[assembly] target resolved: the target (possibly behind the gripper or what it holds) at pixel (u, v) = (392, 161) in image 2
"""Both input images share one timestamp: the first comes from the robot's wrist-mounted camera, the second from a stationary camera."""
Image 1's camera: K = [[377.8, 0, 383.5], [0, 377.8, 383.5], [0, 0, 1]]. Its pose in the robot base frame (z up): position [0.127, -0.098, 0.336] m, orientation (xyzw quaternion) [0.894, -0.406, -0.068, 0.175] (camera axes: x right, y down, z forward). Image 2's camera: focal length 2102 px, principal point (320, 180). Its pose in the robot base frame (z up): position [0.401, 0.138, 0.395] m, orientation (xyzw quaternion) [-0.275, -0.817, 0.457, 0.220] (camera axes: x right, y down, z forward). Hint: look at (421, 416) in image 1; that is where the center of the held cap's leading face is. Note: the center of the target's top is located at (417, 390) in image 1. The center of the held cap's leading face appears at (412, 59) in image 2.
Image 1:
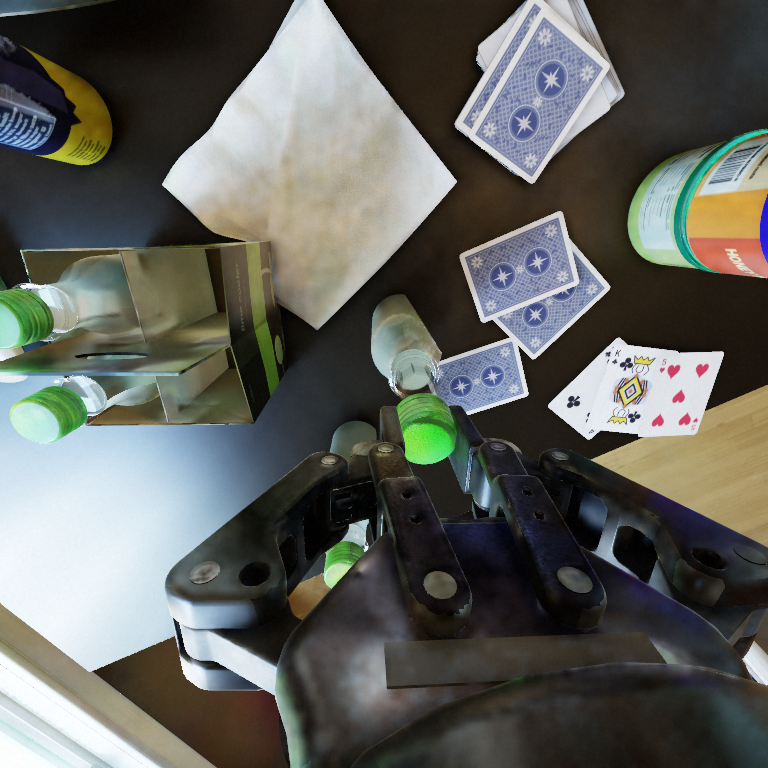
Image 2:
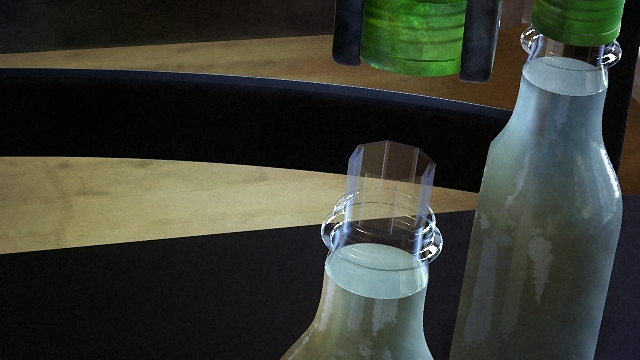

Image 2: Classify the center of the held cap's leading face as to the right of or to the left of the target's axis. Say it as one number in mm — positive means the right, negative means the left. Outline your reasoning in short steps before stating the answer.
Leading end at (412, 59), target at (392, 161)
Gap along the axis ≈ 26.0 mm
Pushed straight on, it lands at (397, 158)
Its miss has a component of 4.8 px to the right
Scale that way ≈ 4.24 px/mm
Offset = 4.8 / 4.24 = 1.1 mm
Final answer: +1.1
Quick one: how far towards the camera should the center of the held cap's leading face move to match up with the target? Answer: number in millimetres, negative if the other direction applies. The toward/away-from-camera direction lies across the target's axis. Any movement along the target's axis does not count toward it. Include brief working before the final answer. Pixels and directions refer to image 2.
Image 2: leading end at (412, 59), target at (392, 161)
Image 1: leading end at (421, 416), target at (417, 390)
Let g be the gap along the axis, d the offset away from image 2's camera, and s the offset to the right in image 2
s ≈ 1.1 mm
In image 2 it looks 23.8 mm out along the axis: 0.88 g + 0.47 d = 23.8
In image 1 it looks 11.8 mm out along the axis: 0.4 g + 0.89 d - 0.22 s = 11.8
Solving: g = 26.1 mm, d = 1.8 mm
Final answer: +1.8
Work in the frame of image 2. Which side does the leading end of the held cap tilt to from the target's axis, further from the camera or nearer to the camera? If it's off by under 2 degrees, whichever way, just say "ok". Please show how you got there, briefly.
If it were straight, the held cap would be seen about 64° from end-on
It's seen about 74° from end-on
Its rear end leans 74 - 64 = 10° further from the camera, so its leading end points nearer to the camera
Final answer: nearer
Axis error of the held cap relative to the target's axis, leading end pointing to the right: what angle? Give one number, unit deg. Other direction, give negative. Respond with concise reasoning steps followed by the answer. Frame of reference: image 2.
Leading end at (412, 59)
10 mm back along its center line: (416, 17)
If it were straight, that would be at (417, 20)
The difference has a component of 1.5 px to the left
At about 4.39 px/mm, that's 1.5 / 4.39 = 0.3 mm
Its rear end leans asin(0.3 / 10) = 2° that way, so its leading end points to the right
Final answer: +2
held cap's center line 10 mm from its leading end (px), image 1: (424, 430)
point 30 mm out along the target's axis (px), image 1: (425, 416)
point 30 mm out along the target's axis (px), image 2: (409, 46)
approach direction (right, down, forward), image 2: [-0.11, 0.87, 0.49]
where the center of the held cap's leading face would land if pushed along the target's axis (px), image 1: (415, 393)
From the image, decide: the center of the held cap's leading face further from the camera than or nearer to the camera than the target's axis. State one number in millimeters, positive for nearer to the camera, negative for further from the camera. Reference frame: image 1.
-1.6
